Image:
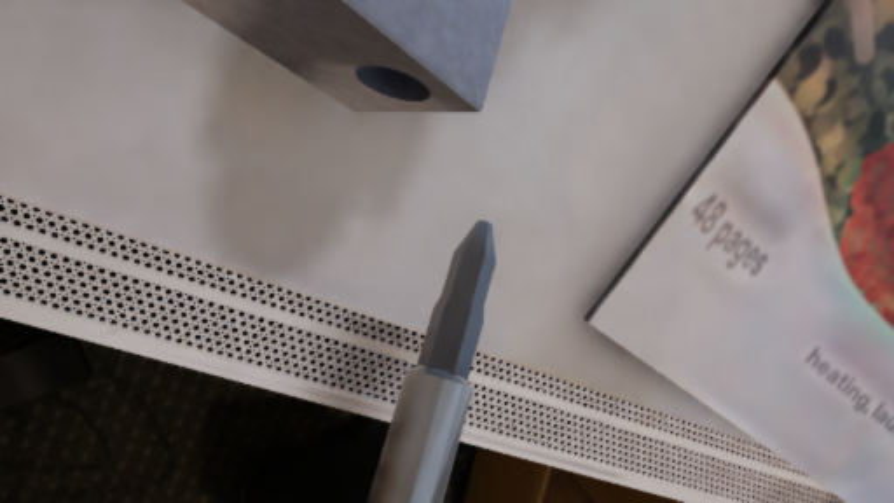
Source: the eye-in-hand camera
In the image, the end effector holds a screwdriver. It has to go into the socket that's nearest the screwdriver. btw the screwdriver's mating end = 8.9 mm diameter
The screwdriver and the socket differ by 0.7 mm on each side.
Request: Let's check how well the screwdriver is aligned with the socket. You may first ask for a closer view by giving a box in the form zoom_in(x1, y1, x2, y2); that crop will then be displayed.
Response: zoom_in(240, 10, 700, 470)
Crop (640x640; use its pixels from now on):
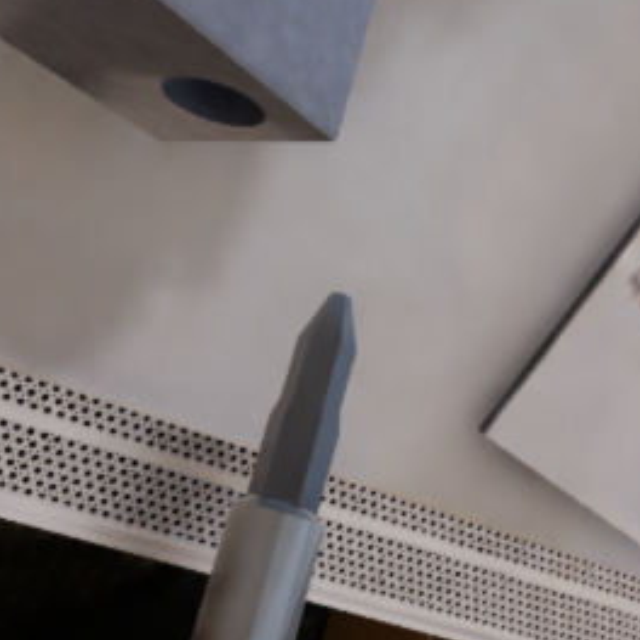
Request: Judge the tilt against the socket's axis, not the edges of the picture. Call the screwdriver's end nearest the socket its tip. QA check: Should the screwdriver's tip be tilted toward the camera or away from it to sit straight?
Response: The tip should be tilted 5.1° toward the camera.
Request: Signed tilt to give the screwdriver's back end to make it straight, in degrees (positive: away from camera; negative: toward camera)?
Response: +5.1°
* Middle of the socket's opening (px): (213, 102)
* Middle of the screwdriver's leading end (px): (341, 295)
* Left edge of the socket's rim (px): (160, 87)
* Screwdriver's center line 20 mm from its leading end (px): (283, 496)
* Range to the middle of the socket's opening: 9.7 cm
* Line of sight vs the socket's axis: 70.1°
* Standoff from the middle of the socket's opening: 14 mm
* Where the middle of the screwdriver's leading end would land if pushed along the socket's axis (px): (377, 158)
